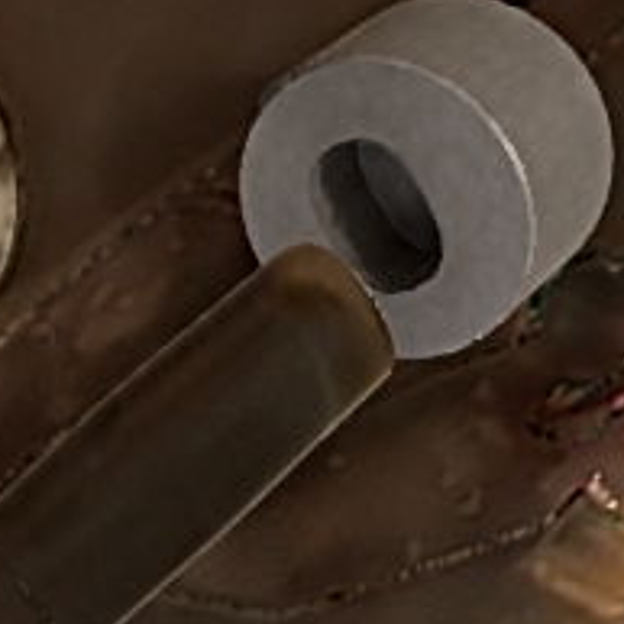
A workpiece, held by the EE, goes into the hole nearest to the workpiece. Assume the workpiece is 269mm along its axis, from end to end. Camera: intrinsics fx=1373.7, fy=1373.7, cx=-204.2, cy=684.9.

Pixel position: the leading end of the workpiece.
x=345, y=303
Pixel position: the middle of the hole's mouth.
x=373, y=218
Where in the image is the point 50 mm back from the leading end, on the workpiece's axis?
x=86, y=530
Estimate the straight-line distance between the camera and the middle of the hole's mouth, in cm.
21.3 cm
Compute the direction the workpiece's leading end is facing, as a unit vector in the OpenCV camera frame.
[0.74, -0.63, 0.26]
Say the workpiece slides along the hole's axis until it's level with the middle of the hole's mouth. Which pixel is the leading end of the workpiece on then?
x=413, y=244
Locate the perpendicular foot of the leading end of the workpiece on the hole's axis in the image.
x=305, y=275
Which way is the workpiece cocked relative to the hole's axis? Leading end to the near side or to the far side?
near side
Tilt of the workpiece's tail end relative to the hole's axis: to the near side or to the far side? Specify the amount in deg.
far side, 5°
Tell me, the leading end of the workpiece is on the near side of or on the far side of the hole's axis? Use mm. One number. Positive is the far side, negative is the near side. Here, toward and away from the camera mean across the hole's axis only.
-2.0
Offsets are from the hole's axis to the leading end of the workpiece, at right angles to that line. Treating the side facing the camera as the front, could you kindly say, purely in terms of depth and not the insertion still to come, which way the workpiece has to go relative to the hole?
Toward the back
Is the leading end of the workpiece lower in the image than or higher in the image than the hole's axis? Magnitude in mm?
lower, 6.1 mm
